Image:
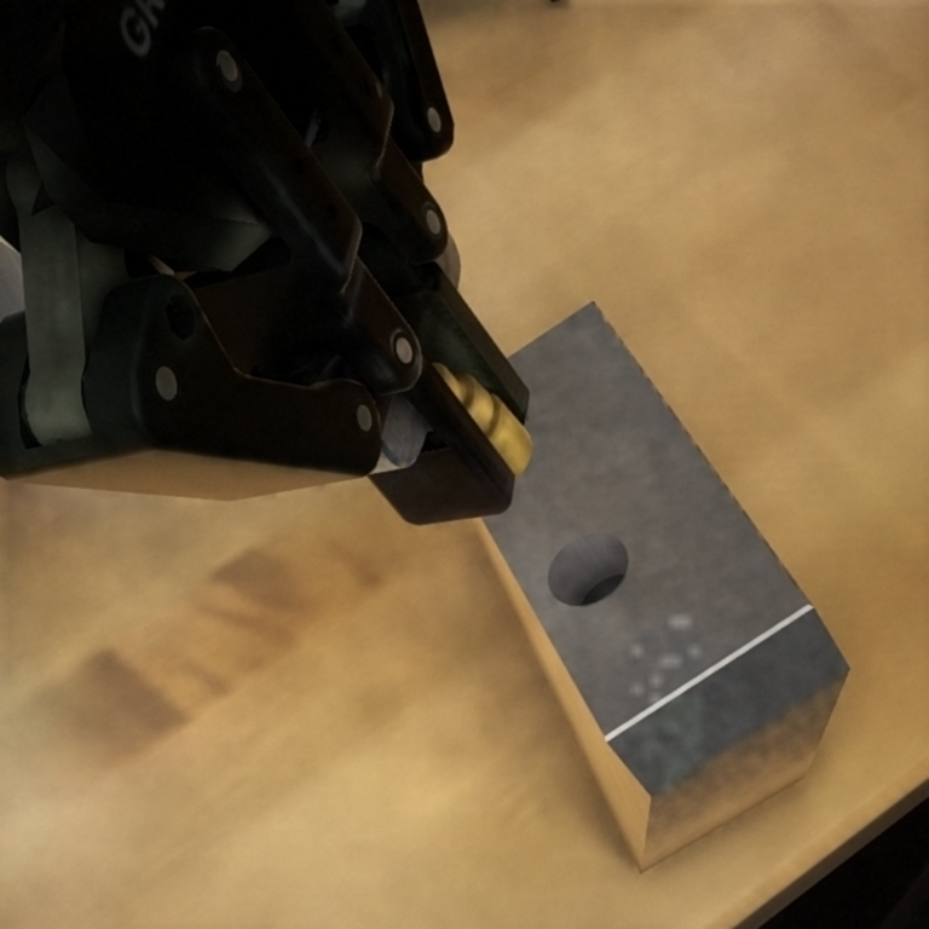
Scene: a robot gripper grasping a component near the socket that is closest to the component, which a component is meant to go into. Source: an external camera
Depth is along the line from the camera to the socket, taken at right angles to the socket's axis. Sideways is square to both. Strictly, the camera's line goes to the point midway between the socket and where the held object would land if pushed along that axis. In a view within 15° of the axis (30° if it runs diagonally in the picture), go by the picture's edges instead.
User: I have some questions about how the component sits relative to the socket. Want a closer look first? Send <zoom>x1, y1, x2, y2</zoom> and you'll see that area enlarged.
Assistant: <zoom>410, 370, 730, 690</zoom>
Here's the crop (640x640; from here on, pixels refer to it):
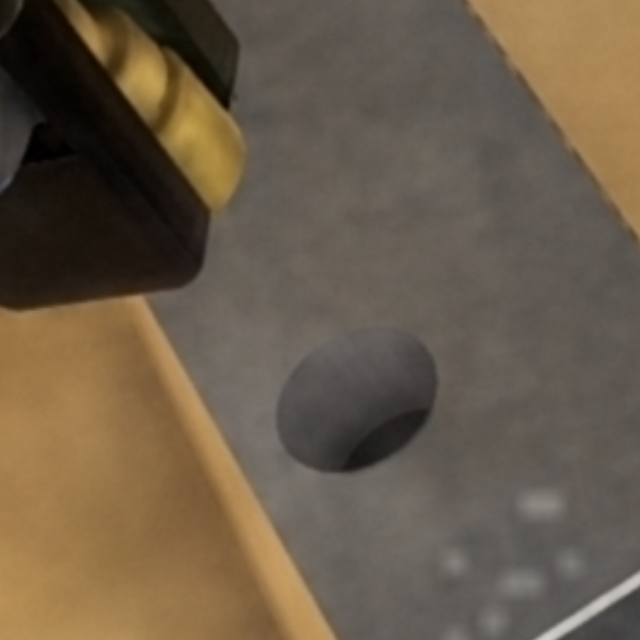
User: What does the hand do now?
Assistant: Swing the component's back end 3 degrees to the right and 2 degrees nearer to the camera, pivoting on its leading end. Shift the component 2 mm to the right and 4 mm nearer to the camera. Then push it straight in.
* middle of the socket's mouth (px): [356, 398]
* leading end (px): [168, 181]
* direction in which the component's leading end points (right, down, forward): [0.49, 0.55, 0.67]
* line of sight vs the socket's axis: 41 degrees
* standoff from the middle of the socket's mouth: 34 mm
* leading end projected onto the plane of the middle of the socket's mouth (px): [319, 385]
